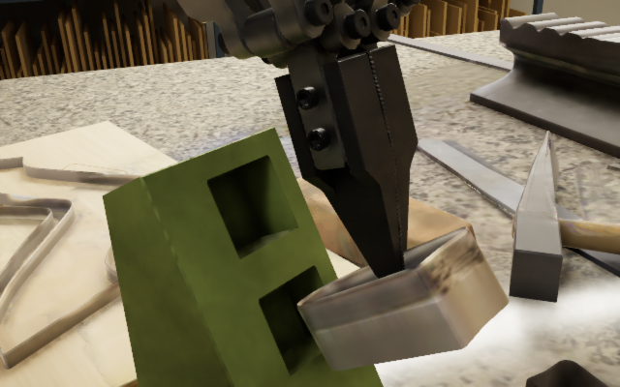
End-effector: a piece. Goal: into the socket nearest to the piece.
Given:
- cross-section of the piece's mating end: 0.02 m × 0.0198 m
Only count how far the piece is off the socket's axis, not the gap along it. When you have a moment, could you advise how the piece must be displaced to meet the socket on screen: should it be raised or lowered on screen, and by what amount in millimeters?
Raised, 2.9 mm
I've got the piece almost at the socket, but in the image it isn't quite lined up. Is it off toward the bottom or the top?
bottom
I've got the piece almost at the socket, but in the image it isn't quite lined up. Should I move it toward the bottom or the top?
top
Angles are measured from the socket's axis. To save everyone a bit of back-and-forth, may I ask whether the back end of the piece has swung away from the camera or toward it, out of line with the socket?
Toward
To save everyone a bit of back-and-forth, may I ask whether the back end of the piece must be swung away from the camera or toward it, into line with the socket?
Away
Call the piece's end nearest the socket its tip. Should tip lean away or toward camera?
toward
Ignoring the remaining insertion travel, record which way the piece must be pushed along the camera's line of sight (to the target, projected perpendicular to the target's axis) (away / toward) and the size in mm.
Toward, 4.2 mm
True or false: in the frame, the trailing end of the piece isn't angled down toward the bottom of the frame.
True
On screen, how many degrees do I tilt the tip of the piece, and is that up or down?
8.4°, up
